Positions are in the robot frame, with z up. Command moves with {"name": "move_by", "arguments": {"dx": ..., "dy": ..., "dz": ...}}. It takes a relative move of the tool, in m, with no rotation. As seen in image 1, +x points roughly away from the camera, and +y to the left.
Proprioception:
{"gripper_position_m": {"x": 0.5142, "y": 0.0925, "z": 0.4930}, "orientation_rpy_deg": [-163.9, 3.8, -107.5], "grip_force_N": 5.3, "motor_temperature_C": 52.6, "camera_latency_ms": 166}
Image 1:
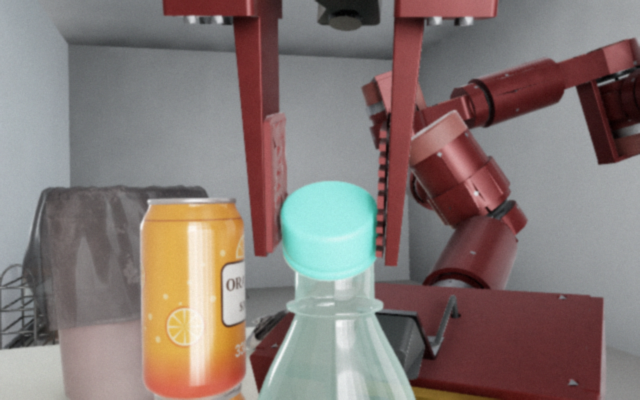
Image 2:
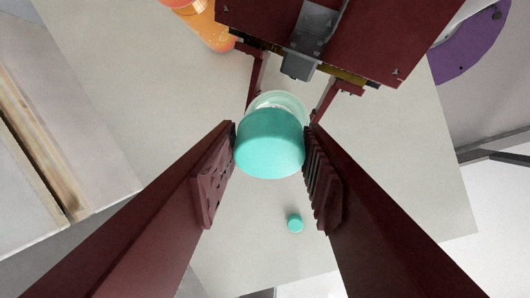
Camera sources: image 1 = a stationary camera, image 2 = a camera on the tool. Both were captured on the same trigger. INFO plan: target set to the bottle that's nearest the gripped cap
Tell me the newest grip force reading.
5.3 N

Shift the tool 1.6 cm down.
{"name": "move_by", "arguments": {"dx": 0.0000, "dy": 0.0000, "dz": -0.0160}}
